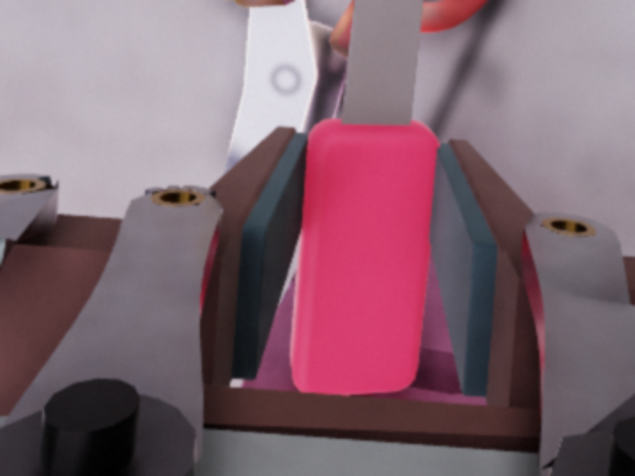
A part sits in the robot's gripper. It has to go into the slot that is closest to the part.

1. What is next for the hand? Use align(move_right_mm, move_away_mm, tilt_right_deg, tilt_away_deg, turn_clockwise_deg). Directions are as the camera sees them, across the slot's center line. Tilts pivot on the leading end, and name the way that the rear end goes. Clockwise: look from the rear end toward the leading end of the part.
align(10.7, 8.6, -1, -2, 21)
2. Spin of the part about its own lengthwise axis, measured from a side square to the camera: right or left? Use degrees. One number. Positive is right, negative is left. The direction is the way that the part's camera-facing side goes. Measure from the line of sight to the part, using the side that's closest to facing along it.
+14
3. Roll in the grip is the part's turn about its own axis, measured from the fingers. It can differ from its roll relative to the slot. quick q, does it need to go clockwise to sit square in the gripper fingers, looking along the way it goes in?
yes
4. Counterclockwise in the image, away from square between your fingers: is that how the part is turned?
Yes
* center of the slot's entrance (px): x=401, y=364
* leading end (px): x=351, y=382
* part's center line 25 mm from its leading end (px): x=362, y=274
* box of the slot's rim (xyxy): [332, 334, 467, 396]
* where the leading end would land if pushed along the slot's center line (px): x=351, y=386
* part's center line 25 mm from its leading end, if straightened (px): x=360, y=276
